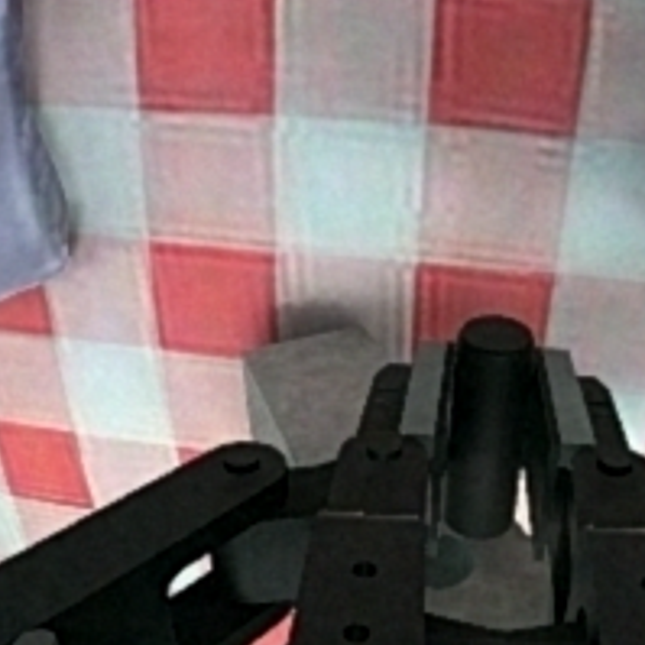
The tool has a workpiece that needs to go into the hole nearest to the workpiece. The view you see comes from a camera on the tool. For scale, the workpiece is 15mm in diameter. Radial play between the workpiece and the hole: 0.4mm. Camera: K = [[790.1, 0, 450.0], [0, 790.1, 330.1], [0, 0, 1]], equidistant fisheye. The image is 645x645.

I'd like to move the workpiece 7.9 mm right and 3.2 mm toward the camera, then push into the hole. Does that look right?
Not yet. That move goes the wrong way. Move the workpiece 7.9 mm left and 3.2 mm toward the camera. Then push it straight in.
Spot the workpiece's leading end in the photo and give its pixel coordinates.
[478, 514]
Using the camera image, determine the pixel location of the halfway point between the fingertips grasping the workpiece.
[489, 407]
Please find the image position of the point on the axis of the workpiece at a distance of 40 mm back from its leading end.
[495, 345]
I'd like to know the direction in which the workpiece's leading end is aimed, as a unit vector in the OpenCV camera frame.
[-0.05, 0.86, 0.50]
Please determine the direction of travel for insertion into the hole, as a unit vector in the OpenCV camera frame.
[-0.05, 0.85, 0.52]
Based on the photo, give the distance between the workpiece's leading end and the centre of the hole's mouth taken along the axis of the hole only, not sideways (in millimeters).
11.2 mm
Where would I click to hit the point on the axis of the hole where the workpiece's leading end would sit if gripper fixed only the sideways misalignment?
[438, 522]
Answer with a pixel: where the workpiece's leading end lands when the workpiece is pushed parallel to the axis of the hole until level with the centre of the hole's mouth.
[474, 551]
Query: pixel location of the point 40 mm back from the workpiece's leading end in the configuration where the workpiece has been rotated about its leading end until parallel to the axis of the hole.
[494, 347]
